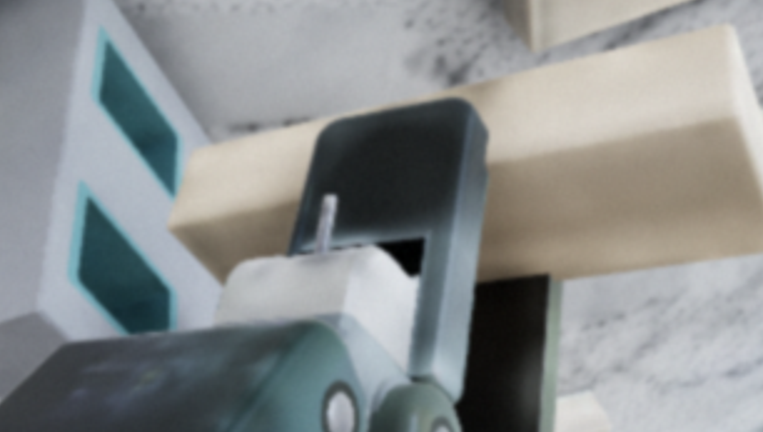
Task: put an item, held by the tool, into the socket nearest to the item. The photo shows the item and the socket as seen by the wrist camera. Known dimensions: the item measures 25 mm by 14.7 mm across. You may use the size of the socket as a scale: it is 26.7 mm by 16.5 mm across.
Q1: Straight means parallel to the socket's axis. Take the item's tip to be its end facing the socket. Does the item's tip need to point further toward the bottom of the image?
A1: Yes
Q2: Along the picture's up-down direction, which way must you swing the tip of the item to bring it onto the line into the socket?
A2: Downward
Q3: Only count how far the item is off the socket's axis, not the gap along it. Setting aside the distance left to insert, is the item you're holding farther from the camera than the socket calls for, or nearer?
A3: Nearer
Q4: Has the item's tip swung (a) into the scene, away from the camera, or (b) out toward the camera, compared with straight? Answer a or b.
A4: a
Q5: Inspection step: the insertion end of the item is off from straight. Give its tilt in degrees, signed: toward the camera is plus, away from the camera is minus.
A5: -15°
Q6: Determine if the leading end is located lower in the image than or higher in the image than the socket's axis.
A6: Higher
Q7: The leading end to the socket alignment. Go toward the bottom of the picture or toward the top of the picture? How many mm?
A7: Down, 2 mm
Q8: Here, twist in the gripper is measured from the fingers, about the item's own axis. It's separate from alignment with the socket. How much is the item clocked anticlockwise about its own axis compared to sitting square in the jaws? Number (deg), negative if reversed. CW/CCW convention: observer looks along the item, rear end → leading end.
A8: -2
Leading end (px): [224, 238]
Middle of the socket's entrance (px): [128, 286]
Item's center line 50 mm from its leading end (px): [548, 178]
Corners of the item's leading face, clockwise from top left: [190, 147], [276, 246], [256, 325], [162, 228]
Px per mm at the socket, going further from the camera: 2.8
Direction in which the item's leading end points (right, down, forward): [-0.87, 0.18, 0.47]
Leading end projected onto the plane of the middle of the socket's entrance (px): [114, 273]
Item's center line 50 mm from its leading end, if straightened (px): [551, 132]
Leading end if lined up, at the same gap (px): [235, 251]
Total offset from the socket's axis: 4 mm
